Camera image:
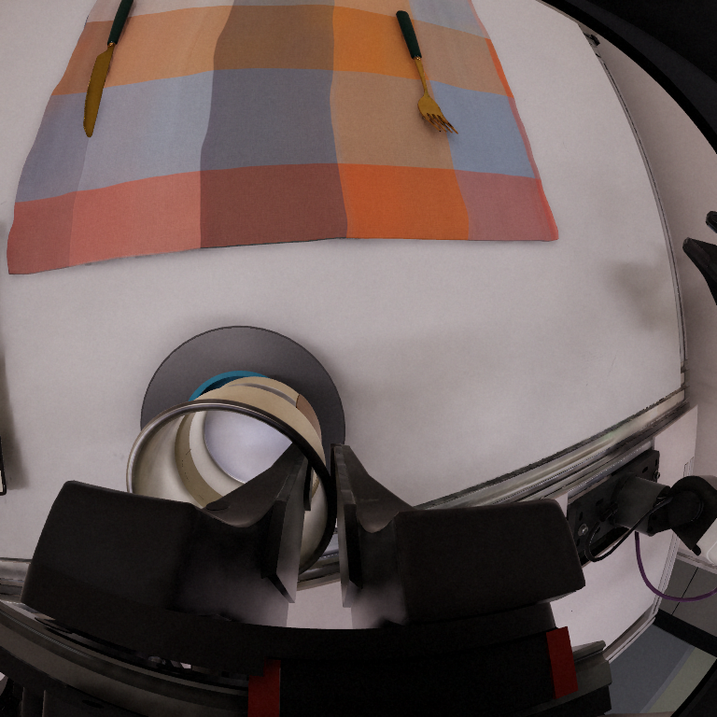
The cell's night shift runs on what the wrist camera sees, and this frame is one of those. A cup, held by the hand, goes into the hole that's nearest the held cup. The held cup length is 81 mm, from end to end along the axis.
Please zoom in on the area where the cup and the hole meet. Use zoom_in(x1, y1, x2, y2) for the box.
zoom_in(120, 300, 410, 590)
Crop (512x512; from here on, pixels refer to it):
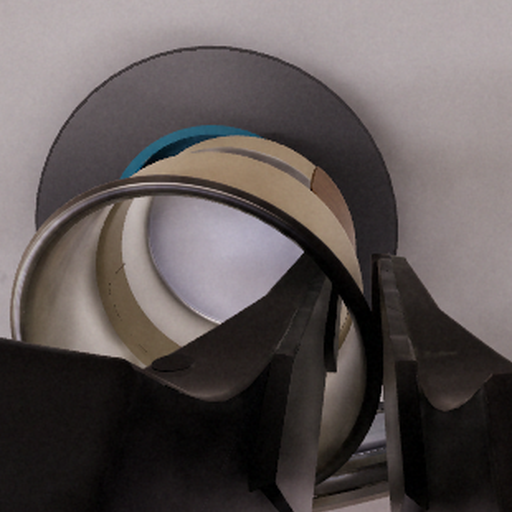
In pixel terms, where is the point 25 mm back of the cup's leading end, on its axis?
(231, 267)
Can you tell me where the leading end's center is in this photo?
(245, 238)
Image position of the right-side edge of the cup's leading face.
(347, 240)
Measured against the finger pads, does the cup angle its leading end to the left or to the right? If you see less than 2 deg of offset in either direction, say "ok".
Left
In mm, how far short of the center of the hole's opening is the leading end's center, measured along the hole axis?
Can't tell exactly when looking along the axis: roughly 1 to 24 mm. A side view would help.
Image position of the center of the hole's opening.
(214, 236)
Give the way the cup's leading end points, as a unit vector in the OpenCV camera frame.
[-0.11, -0.12, 0.99]
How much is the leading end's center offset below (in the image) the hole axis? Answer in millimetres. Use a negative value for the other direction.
-2.2
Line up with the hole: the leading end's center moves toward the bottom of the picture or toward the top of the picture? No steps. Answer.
Down
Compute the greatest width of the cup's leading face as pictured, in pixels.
203
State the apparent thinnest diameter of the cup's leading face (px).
185
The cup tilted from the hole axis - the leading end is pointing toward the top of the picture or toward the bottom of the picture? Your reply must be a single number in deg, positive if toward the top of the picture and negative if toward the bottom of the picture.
+6.6
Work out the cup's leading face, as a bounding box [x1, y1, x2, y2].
[148, 138, 346, 328]
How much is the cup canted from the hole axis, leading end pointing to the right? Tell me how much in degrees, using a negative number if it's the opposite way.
+10.0
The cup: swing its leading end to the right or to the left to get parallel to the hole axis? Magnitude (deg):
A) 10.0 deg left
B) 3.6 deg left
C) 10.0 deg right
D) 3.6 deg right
A
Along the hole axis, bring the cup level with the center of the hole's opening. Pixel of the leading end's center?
(244, 229)
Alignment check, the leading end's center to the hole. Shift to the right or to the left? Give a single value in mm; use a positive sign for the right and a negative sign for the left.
-10.3
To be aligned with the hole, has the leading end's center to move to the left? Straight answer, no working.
Yes
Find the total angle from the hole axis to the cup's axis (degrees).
12.0
